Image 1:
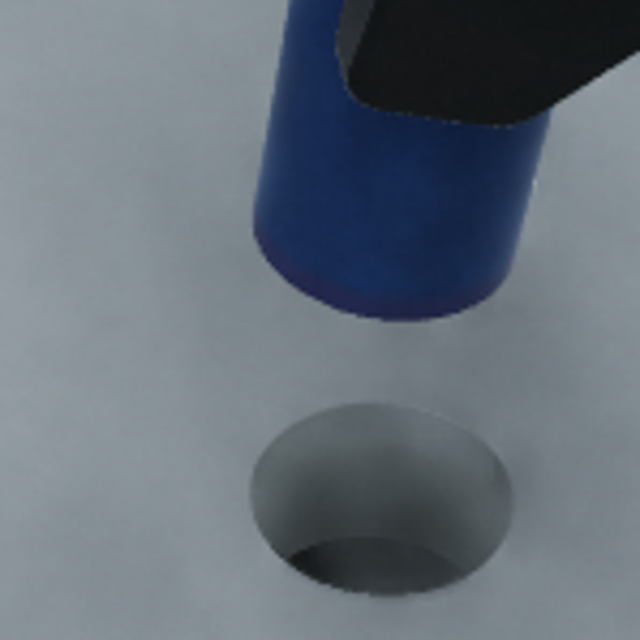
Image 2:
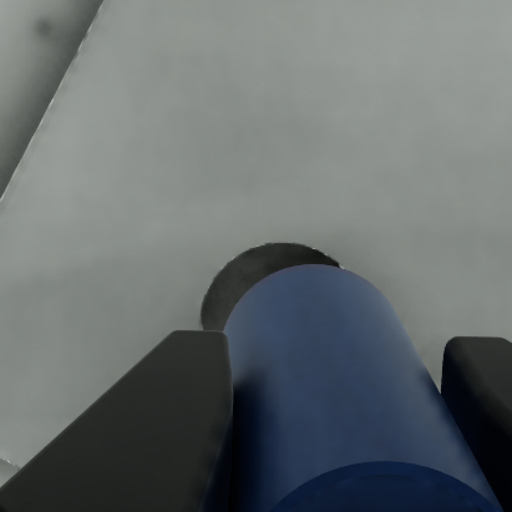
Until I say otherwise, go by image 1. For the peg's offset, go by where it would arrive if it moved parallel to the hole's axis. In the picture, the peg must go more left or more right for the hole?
More right

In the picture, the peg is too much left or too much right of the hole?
Too much left

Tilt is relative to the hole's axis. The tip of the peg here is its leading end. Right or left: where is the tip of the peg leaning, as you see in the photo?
left

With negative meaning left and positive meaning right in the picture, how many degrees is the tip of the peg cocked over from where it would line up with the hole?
-5.8°

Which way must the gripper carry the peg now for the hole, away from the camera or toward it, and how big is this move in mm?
Toward the camera, 1 mm.

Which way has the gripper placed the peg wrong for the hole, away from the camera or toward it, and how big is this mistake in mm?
Away from the camera, 1 mm.

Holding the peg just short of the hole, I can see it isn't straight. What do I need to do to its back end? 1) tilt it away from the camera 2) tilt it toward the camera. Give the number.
2

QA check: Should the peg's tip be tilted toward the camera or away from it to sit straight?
The tip should be tilted 2.4° away from the camera.
